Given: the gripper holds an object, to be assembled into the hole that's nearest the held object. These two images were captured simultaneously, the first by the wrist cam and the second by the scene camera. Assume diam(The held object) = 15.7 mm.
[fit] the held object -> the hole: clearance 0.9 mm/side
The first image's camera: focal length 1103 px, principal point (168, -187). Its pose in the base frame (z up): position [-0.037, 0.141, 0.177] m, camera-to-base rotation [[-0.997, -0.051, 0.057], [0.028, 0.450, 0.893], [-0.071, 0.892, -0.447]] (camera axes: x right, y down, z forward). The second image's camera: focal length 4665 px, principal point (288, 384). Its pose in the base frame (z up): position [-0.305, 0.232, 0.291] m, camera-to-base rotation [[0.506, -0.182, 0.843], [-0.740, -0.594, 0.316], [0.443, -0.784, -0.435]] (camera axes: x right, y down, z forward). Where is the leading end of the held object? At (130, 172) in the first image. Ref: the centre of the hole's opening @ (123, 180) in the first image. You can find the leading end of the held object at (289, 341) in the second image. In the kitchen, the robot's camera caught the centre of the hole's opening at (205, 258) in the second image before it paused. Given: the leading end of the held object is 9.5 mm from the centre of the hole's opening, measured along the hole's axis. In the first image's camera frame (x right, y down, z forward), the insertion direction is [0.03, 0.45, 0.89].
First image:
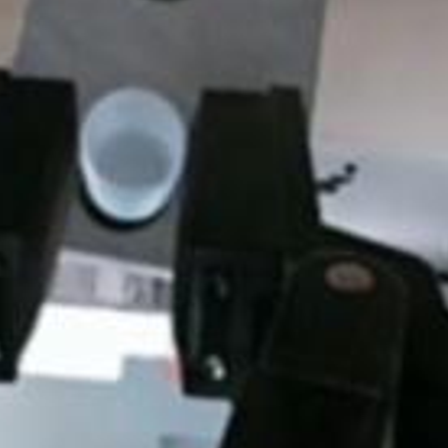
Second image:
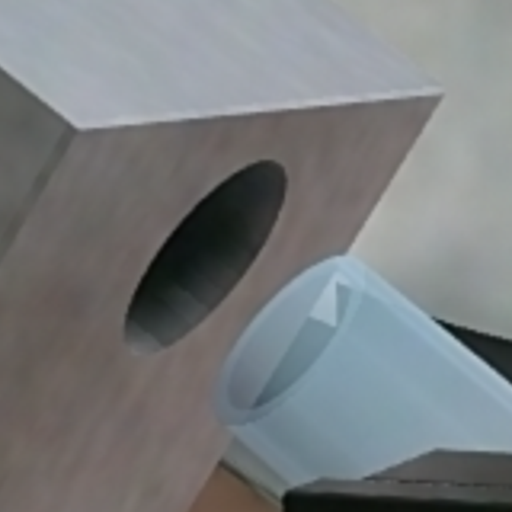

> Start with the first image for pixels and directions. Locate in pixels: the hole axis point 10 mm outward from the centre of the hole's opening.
(120, 171)

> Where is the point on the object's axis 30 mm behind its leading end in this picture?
(133, 142)

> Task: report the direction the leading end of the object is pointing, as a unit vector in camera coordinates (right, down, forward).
[-0.04, 0.44, 0.89]

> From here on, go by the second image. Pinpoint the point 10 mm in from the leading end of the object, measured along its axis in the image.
(389, 426)

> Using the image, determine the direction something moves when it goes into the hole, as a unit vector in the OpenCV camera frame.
[-0.74, -0.59, 0.32]

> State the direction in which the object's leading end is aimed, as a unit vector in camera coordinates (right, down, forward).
[-0.70, -0.60, 0.38]

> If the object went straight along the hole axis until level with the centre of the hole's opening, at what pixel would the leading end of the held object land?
(192, 263)

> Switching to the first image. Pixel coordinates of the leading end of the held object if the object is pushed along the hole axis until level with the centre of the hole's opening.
(133, 180)

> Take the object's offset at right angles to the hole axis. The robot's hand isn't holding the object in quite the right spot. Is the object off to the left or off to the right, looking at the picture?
It's off to the right.

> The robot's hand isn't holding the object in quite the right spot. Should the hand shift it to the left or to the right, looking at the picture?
It should shift it to the left.

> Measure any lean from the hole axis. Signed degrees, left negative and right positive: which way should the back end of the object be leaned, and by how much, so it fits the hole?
-4°

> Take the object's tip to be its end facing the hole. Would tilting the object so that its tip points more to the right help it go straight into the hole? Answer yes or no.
yes

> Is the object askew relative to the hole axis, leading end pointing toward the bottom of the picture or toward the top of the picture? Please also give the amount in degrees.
0°
